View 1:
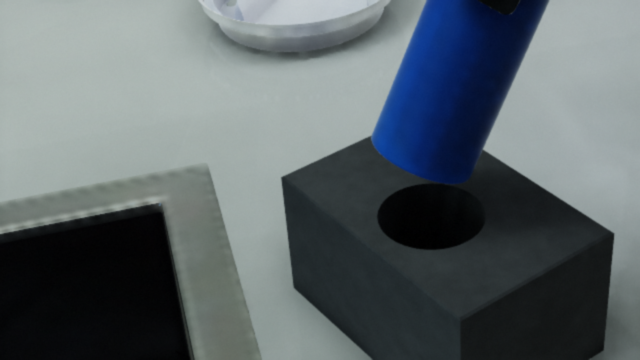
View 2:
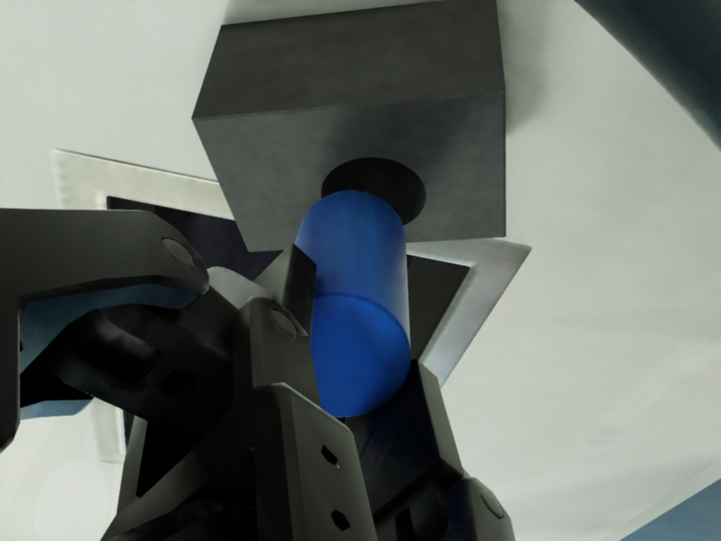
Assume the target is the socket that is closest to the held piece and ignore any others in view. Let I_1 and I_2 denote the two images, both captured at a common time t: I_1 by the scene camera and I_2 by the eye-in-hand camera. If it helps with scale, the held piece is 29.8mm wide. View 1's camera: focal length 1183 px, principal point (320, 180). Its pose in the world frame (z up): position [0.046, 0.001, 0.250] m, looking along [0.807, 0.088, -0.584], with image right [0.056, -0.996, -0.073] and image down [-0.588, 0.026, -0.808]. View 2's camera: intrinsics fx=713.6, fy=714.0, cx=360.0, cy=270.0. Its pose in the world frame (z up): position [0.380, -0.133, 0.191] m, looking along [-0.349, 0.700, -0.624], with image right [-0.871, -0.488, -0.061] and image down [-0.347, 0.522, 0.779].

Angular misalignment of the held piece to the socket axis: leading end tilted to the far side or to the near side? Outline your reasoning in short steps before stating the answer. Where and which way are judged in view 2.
If it were straight, the held piece would be seen about 49° from end-on
It's seen about 23° from end-on
Its tail end leans 49 - 23 = 26° to the near side, so its leading end points to the far side
Answer: far side
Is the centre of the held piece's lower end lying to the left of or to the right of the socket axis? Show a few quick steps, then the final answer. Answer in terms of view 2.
Leading end at (351, 240), socket at (373, 196)
Gap along the axis ≈ 17.2 mm
Pushed straight in, it lands at (355, 195)
Its miss has a component of 17.4 px left
Scale that way ≈ 3.43 px/mm
Offset = 17.4 / 3.43 = 5.1 mm
Answer: left
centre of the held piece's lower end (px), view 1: (420, 156)
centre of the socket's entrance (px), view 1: (431, 215)
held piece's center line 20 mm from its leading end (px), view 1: (448, 93)
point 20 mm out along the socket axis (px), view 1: (429, 157)
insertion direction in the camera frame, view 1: [0.07, 0.81, 0.58]
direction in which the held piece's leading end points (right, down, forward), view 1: [-0.34, 0.85, 0.40]
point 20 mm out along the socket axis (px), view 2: (369, 248)
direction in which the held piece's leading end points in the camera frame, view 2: [0.03, -0.43, 0.90]
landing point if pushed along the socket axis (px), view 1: (421, 206)
